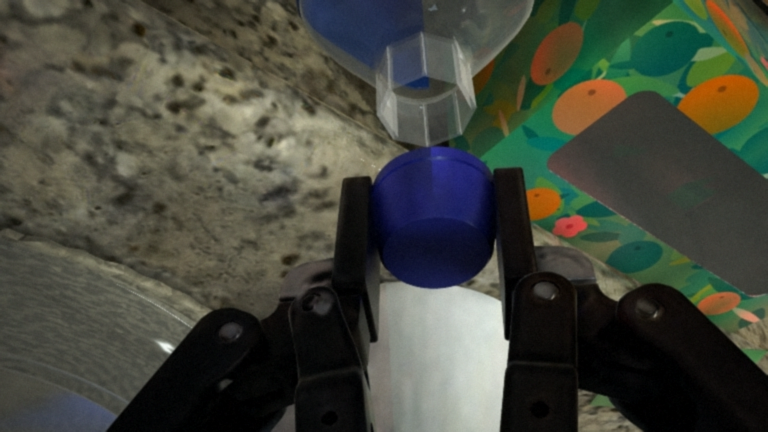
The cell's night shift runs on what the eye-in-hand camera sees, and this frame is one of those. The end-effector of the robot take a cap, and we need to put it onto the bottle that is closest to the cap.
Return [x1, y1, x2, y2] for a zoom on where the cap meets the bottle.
[280, 30, 570, 320]
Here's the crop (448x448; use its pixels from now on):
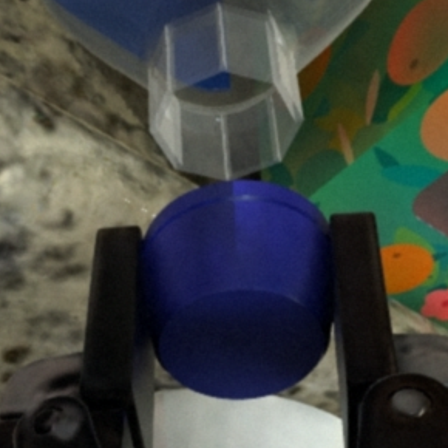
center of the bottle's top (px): (225, 125)
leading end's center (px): (237, 249)
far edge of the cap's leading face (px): (242, 316)
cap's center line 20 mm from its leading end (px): (241, 339)
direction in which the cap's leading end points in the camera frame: [0.02, -0.71, 0.71]
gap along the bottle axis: 19 mm
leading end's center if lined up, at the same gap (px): (232, 207)
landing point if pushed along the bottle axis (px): (230, 169)

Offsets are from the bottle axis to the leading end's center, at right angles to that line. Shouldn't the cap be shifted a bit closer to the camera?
Yes

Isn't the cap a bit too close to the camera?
No

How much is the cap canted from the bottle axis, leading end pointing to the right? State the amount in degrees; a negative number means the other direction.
2

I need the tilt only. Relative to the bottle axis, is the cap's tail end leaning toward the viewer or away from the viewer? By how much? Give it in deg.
toward, 4 degrees

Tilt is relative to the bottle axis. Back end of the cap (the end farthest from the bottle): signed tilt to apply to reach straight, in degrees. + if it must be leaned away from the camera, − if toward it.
4°
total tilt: 4 degrees
